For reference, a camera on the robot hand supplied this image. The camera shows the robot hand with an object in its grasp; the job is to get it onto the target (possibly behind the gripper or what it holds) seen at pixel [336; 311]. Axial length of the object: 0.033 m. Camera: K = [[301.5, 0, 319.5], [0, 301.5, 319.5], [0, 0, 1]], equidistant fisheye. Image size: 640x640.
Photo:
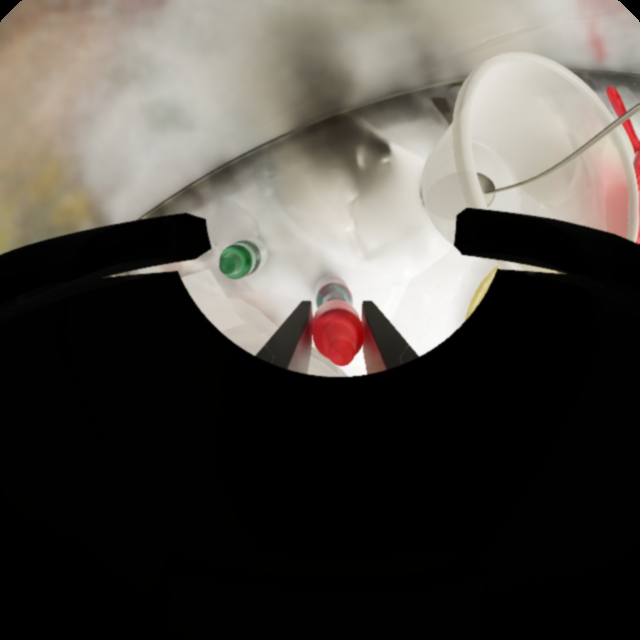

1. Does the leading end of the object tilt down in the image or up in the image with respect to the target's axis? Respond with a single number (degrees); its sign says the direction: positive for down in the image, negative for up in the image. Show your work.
Leading end at [336, 323]
30 mm back along its center line: [337, 349]
If it were straight, that would be at [339, 351]
The difference has a component of 1.4 px up in the image
At about 2.75 px/mm, that's 1.4 / 2.75 = 0.5 mm
Its rear end leans asin(0.5 / 30) = 1° that way, so its leading end points down in the image
Final answer: +1
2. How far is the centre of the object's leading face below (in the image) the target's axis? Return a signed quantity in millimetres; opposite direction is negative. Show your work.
Leading end at [336, 323], target at [336, 311]
Gap along the axis ≈ 39.0 mm
Pushed straight on, it lands at [334, 302]
Its miss has a component of 8.8 px up in the image
Scale that way ≈ 1.74 px/mm
Offset = 8.8 / 1.74 = 5.1 mm
Final answer: -5.1
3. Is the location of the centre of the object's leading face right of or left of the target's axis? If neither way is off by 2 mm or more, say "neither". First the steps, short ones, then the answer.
Leading end at [336, 323], target at [336, 311]
Gap along the axis ≈ 39.0 mm
Pushed straight on, it lands at [334, 302]
Its miss has a component of 1.5 px left
Scale that way ≈ 1.8 px/mm
Offset = 1.5 / 1.8 = 0.8 mm
Final answer: neither
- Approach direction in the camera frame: [0.02, -0.29, 0.96]
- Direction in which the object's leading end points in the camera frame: [0.04, -0.28, 0.96]
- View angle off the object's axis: 17 degrees
